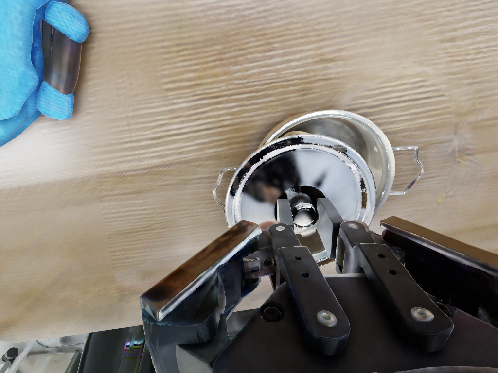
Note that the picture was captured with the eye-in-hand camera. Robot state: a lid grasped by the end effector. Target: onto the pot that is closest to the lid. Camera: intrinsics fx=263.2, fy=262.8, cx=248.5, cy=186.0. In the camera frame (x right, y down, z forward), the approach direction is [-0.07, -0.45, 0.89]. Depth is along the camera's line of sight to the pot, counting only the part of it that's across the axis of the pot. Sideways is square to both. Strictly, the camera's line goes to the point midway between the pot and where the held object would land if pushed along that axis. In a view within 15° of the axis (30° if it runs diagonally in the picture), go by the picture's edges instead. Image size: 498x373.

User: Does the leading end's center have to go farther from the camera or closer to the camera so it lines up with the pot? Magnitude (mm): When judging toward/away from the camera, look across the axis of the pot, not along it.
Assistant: Closer, 2.9 mm

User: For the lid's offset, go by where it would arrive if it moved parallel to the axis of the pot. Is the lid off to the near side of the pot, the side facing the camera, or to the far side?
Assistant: far

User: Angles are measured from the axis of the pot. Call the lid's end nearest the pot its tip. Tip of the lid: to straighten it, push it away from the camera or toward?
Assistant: Toward
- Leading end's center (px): x=299, y=207
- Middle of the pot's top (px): x=321, y=185
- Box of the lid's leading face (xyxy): [236, 144, 363, 259]
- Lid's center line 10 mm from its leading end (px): x=303, y=214
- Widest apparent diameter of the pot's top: 154 px
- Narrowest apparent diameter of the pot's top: 127 px
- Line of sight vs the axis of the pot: 33°
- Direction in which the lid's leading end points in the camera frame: [-0.03, -0.37, 0.93]
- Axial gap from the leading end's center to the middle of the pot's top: 6.1 mm
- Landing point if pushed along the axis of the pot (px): x=297, y=202
